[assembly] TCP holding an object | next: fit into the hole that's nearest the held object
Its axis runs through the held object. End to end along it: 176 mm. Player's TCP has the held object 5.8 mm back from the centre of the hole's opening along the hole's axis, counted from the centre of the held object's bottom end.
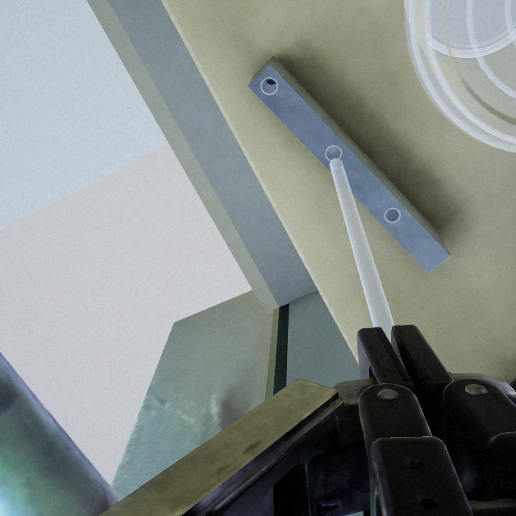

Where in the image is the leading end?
(335, 164)
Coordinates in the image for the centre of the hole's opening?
(333, 153)
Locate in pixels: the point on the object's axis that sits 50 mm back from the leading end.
(350, 213)
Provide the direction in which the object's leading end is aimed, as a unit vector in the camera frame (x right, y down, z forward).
[0.00, -0.52, 0.85]
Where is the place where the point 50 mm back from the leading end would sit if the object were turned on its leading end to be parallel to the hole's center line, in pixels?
(342, 201)
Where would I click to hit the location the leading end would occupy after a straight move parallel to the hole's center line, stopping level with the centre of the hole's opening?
(335, 160)
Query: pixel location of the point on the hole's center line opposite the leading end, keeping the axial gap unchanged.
(334, 156)
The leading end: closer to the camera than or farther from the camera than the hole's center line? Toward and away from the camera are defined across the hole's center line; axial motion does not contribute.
farther
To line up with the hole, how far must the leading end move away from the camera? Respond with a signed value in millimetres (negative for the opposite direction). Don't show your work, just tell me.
-3.5
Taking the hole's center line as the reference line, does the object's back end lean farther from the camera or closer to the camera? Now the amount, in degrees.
farther, 6°
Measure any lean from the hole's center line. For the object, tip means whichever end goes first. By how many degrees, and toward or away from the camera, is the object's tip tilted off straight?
6 degrees, toward the camera.
